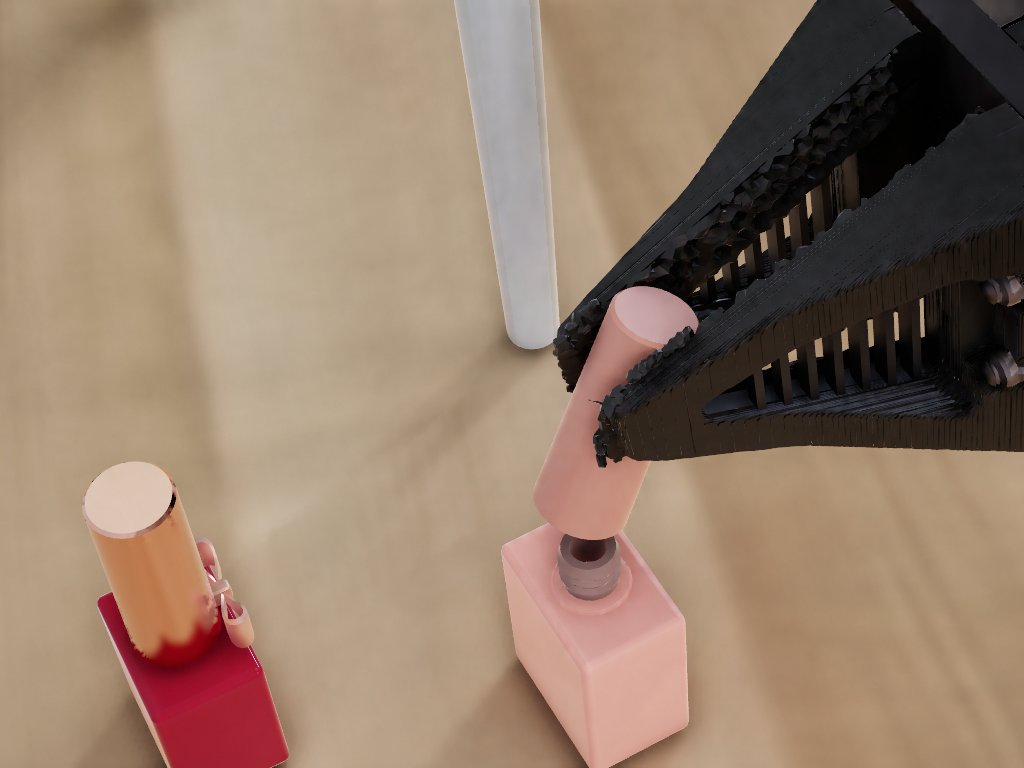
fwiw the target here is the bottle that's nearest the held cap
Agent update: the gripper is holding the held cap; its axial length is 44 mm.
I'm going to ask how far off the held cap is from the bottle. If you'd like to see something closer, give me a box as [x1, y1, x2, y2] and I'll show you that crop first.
[510, 440, 670, 600]
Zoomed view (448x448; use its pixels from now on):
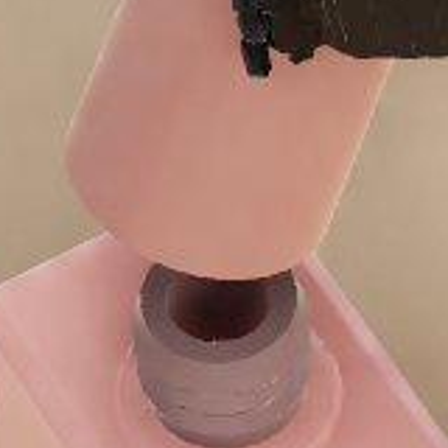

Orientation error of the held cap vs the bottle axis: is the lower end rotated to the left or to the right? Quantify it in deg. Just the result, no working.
left, 20°

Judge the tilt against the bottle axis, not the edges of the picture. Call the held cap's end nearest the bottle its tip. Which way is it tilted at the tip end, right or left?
left

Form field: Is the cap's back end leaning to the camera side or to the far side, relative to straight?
The back end leans 9° to the far side.

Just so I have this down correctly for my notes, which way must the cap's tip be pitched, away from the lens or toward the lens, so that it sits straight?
Away

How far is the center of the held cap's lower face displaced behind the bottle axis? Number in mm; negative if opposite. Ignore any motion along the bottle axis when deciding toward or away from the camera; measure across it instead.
1.9

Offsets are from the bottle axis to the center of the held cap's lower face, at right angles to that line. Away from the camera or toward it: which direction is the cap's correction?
Toward the camera.

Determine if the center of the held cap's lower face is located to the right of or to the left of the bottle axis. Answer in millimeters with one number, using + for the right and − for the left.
-0.6
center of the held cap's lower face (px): (198, 177)
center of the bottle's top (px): (218, 297)
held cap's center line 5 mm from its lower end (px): (220, 121)
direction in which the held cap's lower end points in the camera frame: [-0.26, 0.73, 0.64]
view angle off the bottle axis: 35°
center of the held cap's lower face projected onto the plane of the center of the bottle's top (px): (207, 273)
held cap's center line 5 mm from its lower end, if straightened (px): (193, 130)
